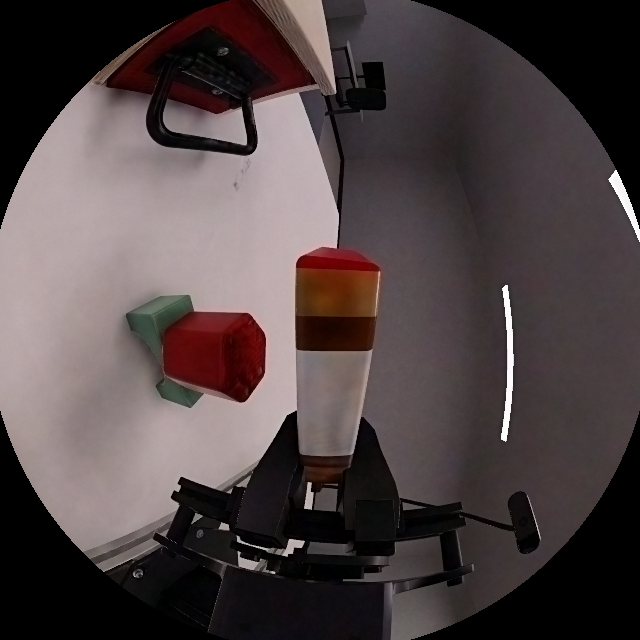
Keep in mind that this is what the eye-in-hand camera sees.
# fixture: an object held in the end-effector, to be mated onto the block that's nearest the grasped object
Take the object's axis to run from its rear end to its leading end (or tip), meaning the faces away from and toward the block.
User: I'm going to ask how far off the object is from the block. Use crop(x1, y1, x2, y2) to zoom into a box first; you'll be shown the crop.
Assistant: crop(90, 220, 450, 580)
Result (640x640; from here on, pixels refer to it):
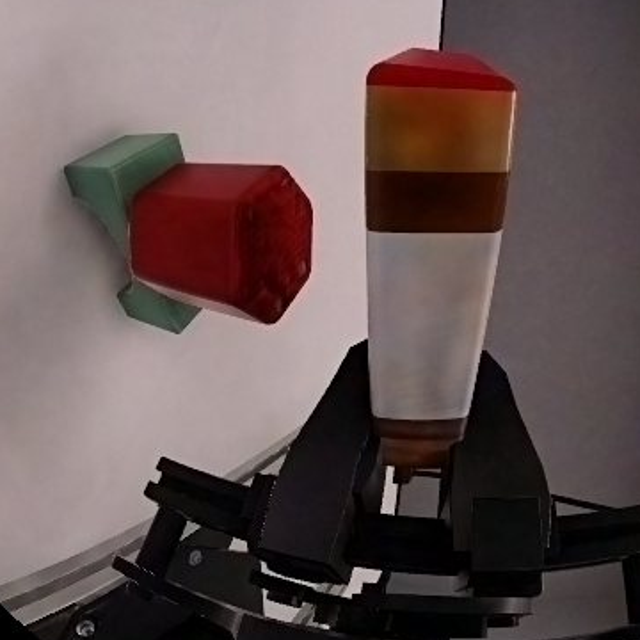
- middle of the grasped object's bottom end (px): (386, 255)
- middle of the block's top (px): (281, 245)
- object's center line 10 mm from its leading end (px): (438, 259)
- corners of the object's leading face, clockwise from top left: (359, 65), (404, 44), (396, 318), (371, 468)
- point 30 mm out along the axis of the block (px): (389, 257)
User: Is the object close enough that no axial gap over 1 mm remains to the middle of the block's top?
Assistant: no
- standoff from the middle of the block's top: 34.9 mm
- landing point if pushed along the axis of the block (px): (240, 238)
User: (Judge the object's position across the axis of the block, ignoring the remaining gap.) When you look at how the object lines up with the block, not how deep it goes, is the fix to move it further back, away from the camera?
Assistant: Yes
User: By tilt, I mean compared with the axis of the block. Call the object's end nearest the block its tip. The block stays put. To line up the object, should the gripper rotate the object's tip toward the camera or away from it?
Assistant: Rotate the tip 11° away from the camera.
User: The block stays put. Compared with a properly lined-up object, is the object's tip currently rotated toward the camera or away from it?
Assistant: The tip is rotated 11° toward the camera.
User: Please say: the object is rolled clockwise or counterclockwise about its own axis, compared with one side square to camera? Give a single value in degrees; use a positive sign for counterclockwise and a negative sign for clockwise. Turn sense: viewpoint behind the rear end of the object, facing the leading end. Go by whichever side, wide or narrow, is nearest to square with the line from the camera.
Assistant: 33
